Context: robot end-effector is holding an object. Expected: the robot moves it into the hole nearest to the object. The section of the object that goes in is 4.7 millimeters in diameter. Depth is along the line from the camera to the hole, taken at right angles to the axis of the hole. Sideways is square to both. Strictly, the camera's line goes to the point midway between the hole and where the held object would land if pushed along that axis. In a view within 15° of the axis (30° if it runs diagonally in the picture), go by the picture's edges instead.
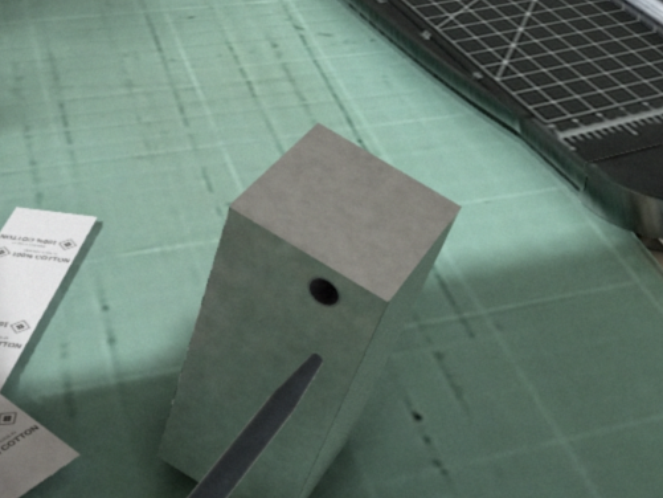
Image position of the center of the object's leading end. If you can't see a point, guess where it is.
(316, 359)

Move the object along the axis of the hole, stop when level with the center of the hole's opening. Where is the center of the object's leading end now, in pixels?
(350, 316)

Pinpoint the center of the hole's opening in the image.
(323, 292)

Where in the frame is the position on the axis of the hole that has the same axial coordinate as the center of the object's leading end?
(288, 333)

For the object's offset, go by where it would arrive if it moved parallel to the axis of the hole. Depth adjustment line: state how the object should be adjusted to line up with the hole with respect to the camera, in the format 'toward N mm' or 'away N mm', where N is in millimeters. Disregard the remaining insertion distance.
toward 1 mm

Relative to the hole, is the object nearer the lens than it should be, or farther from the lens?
Farther

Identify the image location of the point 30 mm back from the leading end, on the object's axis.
(221, 480)
